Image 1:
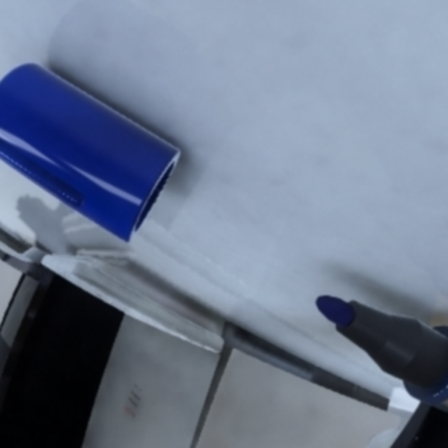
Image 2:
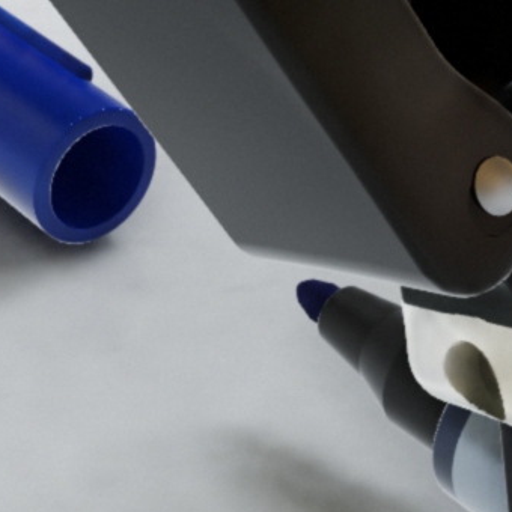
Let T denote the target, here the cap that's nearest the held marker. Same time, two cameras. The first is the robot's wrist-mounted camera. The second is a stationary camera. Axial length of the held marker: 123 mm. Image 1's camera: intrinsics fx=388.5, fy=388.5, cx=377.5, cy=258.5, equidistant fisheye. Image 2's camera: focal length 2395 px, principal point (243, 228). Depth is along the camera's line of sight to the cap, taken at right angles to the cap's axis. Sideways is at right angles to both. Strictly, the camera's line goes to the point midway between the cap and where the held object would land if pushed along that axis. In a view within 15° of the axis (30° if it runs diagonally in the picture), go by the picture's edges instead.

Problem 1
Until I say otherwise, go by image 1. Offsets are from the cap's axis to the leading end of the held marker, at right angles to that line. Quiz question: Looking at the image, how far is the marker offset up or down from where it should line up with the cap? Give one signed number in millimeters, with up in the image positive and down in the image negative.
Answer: -2 mm

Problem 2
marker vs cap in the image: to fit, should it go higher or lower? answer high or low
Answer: high

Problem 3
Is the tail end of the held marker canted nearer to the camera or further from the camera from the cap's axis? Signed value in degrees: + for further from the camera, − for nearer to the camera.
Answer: -0.4

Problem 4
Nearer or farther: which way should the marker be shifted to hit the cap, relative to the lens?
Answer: Farther

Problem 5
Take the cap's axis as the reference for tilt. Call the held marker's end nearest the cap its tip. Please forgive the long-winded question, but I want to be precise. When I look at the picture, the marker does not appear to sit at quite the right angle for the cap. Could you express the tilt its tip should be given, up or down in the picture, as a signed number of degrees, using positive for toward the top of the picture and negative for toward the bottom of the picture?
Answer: -2.0°

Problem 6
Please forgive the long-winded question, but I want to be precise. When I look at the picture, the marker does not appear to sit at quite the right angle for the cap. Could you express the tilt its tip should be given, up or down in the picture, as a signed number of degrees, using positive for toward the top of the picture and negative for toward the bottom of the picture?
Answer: -2.0°
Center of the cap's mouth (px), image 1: (154, 196)
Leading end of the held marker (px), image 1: (316, 299)
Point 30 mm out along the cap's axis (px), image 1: (297, 278)
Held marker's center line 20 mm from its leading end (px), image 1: (395, 342)
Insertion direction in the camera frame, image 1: [-0.75, -0.47, -0.47]
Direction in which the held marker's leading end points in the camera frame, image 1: [-0.74, -0.50, -0.46]
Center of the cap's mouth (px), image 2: (97, 177)
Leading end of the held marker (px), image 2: (299, 286)
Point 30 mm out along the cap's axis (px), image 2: (257, 295)
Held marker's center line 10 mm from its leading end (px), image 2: (360, 326)
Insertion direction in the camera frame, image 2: [-0.62, -0.44, 0.64]
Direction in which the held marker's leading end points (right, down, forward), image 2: [-0.62, -0.41, 0.66]
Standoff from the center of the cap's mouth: 34 mm
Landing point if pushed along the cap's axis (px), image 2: (116, 154)
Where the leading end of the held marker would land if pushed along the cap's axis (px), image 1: (147, 204)
